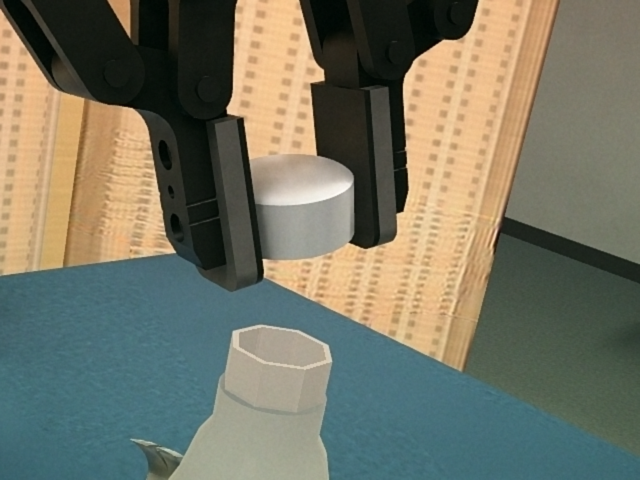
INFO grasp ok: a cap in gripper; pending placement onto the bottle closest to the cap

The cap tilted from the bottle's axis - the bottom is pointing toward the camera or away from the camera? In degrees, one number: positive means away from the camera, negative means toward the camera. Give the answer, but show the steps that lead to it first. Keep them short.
Bottom at (288, 231)
10 mm back along its center line: (287, 191)
If it were straight, that would be at (296, 190)
The difference has a component of 1.6 px toward the camera
At about 0.99 px/mm, that's 1.6 / 0.99 = 1.6 mm
Its upper end leans asin(1.6 / 10) = 9° that way, so its bottom points away from the camera
Answer: 9
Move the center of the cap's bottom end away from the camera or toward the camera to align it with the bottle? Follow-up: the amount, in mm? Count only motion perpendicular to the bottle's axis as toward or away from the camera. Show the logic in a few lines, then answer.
Bottom at (288, 231), bottle at (281, 346)
Gap along the axis ≈ 26.4 mm
Pushed straight on, it lands at (268, 335)
Its miss has a component of 7.8 px away from the camera
Scale that way ≈ 1.59 px/mm
Offset = 7.8 / 1.59 = 4.9 mm
Answer: Toward, 4.9 mm
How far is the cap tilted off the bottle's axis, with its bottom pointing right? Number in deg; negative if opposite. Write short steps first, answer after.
Bottom at (288, 231)
10 mm back along its center line: (287, 191)
If it were straight, that would be at (296, 190)
The difference has a component of 9.2 px left
At about 4.38 px/mm, that's 9.2 / 4.38 = 2.1 mm
Its upper end leans asin(2.1 / 10) = 12° that way, so its bottom points right
Answer: 12
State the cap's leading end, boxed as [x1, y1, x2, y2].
[223, 205, 354, 260]
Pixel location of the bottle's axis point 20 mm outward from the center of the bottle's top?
(297, 266)
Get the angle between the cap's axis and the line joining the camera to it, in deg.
66°
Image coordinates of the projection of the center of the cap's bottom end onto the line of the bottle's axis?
(303, 240)
